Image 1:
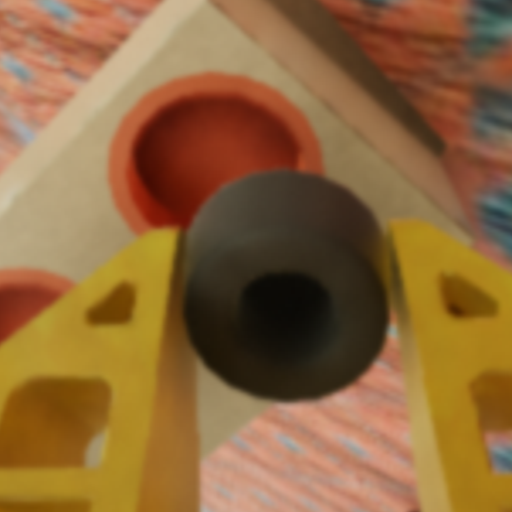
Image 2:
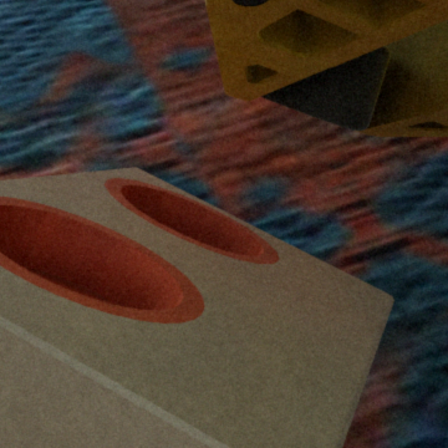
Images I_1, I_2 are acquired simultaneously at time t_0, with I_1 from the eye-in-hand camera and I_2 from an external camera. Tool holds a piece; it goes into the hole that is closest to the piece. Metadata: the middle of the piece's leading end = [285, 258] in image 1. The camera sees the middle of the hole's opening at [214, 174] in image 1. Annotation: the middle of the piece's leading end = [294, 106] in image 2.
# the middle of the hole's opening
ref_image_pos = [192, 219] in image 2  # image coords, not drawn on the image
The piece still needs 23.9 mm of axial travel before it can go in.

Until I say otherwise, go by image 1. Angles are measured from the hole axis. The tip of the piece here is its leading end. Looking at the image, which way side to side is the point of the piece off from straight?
Right
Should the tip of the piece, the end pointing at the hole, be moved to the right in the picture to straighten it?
No
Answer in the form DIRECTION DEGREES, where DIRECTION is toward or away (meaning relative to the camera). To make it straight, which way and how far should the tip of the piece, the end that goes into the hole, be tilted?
toward 2
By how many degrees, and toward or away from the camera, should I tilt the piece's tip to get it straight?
2 degrees, toward the camera.
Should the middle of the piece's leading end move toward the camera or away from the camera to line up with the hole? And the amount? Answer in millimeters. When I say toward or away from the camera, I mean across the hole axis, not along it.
0 mm
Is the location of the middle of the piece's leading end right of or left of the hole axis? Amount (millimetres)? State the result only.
right, 9 mm
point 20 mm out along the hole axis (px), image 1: [211, 243]
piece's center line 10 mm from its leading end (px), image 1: [284, 302]
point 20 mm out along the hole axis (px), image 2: [241, 110]
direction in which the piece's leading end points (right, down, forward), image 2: [-0.33, 0.90, 0.29]
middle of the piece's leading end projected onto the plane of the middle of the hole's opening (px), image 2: [235, 231]
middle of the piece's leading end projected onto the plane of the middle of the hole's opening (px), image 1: [276, 172]
